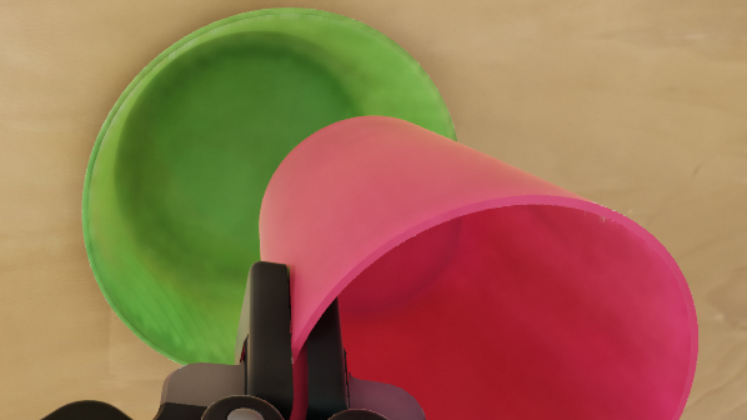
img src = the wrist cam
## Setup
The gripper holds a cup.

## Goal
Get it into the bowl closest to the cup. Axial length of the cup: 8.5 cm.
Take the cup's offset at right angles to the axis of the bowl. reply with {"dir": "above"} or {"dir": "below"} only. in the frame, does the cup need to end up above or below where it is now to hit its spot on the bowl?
{"dir": "below"}

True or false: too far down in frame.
False

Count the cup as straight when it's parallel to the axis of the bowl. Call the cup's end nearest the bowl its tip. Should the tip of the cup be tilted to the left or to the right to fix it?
The tip should be tilted to the left.

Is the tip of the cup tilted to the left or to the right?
The tip is tilted to the right.

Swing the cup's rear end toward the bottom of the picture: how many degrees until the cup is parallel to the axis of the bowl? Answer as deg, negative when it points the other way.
-1

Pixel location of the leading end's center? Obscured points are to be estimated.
(363, 219)

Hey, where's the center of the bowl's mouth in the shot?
(282, 211)

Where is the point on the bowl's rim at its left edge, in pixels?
(87, 229)

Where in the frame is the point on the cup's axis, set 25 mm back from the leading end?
(391, 258)

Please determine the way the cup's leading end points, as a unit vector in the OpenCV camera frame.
[-0.18, -0.43, 0.89]

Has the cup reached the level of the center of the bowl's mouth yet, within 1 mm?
No

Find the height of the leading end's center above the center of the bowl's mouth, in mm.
37.0

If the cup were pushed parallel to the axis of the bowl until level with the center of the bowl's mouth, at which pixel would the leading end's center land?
(322, 176)

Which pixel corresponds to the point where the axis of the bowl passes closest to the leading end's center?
(317, 258)

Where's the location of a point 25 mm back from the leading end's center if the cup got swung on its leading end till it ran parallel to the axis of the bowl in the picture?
(399, 256)
